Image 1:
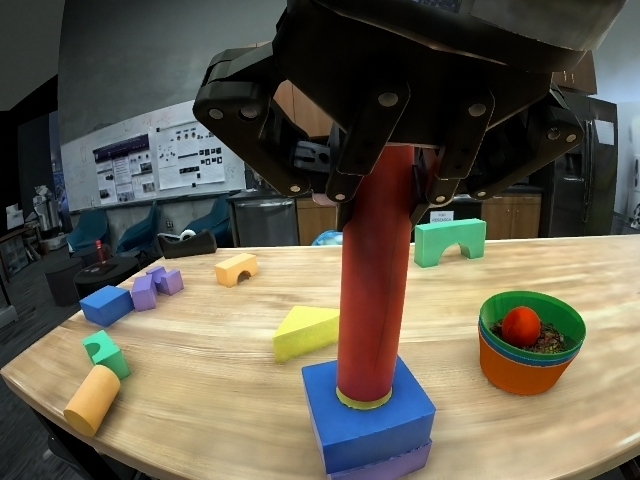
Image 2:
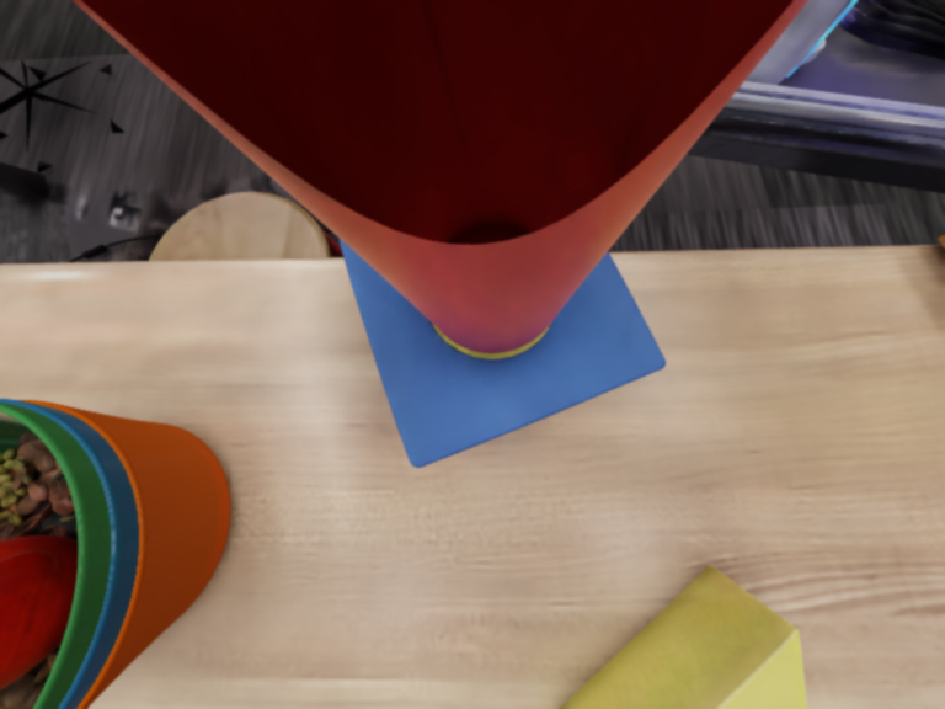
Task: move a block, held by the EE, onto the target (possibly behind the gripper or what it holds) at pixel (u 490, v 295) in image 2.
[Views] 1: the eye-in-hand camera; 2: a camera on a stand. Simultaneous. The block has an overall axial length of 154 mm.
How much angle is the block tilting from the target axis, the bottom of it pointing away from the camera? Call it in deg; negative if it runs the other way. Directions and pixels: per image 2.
3

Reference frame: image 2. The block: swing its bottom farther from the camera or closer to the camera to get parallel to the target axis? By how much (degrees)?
closer, 3°

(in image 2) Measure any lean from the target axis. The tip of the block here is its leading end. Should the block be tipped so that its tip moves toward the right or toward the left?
Its tip should move toward the left.

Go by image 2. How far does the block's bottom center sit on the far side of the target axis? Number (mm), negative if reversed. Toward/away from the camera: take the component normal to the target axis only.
0.2

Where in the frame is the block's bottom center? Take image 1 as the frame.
(364, 383)

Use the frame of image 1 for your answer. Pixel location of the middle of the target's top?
(364, 388)

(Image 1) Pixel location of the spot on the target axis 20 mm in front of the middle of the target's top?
(364, 367)

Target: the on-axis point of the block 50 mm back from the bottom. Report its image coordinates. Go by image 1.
(370, 320)

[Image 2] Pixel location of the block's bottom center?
(491, 286)

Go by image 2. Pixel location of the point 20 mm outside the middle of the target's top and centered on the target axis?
(493, 258)

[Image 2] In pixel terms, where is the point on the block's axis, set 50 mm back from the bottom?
(472, 84)

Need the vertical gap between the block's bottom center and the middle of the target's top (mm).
5.5 mm

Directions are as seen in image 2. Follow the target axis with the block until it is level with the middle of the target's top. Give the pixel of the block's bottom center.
(490, 294)

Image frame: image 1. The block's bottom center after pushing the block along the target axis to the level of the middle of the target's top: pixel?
(364, 388)
